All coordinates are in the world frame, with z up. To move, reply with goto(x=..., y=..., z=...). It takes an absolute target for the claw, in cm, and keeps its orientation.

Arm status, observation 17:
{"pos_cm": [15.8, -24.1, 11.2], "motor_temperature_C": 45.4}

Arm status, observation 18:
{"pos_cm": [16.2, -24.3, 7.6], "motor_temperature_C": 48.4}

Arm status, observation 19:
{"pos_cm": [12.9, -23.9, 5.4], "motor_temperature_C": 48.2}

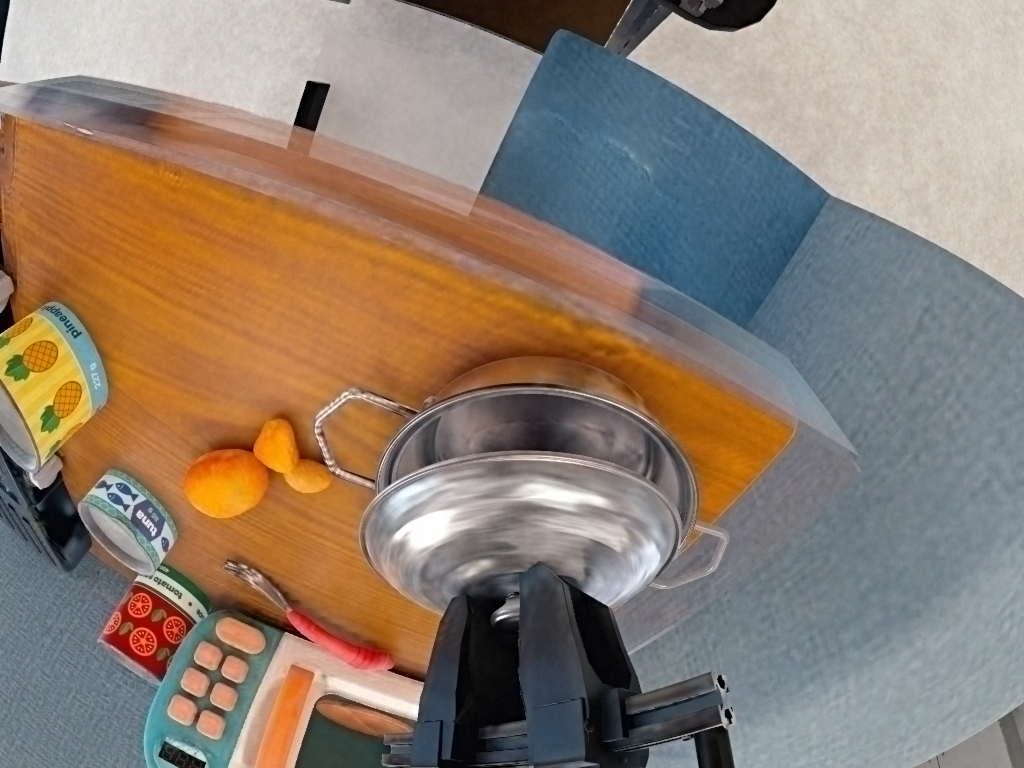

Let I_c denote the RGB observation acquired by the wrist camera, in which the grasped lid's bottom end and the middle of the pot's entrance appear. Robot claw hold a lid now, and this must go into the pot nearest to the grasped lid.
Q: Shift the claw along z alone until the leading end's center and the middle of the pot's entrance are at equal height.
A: goto(x=12.9, y=-23.9, z=4.6)
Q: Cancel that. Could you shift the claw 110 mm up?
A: goto(x=12.9, y=-23.9, z=16.4)
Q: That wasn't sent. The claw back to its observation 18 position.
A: goto(x=16.2, y=-24.3, z=7.6)
